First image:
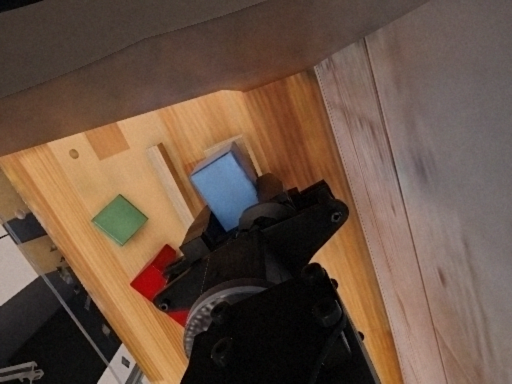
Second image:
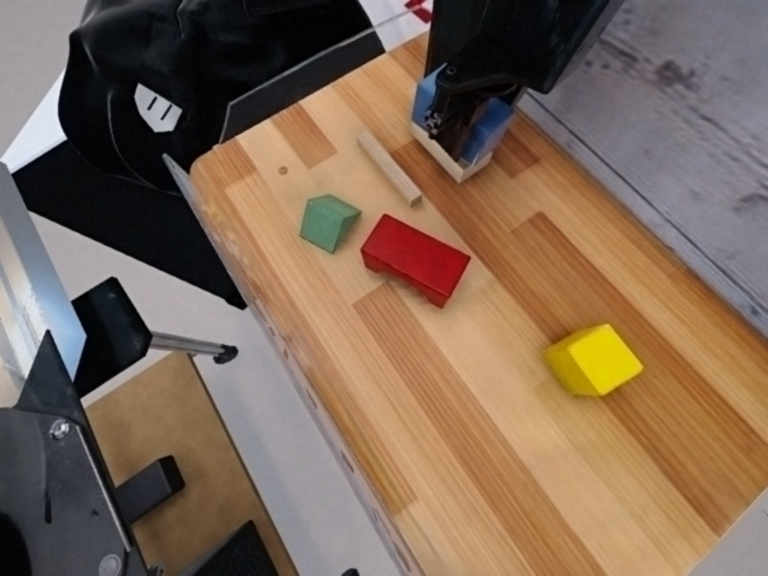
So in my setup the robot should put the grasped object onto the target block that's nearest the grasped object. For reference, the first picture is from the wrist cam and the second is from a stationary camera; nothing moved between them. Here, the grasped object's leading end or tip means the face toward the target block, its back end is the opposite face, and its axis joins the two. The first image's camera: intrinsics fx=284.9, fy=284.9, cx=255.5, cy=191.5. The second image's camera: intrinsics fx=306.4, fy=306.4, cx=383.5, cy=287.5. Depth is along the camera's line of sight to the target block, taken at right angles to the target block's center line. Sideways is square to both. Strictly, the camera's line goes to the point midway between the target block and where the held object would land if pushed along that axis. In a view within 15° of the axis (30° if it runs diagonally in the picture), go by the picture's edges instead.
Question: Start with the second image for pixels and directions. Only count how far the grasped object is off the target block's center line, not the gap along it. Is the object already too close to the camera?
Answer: Yes
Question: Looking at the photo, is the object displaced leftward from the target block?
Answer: No
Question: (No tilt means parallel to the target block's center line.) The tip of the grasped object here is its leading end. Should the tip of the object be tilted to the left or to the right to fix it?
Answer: The tip should be tilted to the right.
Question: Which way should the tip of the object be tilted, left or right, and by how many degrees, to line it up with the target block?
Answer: Right, 3 degrees
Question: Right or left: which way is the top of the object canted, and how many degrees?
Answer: Right, 3 degrees
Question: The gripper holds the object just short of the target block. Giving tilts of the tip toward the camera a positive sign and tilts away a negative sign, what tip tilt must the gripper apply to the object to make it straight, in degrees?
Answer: -5°
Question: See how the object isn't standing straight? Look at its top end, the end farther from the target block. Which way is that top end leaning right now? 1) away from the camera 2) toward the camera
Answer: 1
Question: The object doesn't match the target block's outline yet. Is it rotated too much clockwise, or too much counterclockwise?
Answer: It's rotated too much counterclockwise.
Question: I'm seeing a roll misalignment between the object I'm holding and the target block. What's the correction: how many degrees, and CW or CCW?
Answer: 9° CW
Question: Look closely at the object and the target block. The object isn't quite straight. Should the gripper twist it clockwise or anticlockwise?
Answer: clockwise
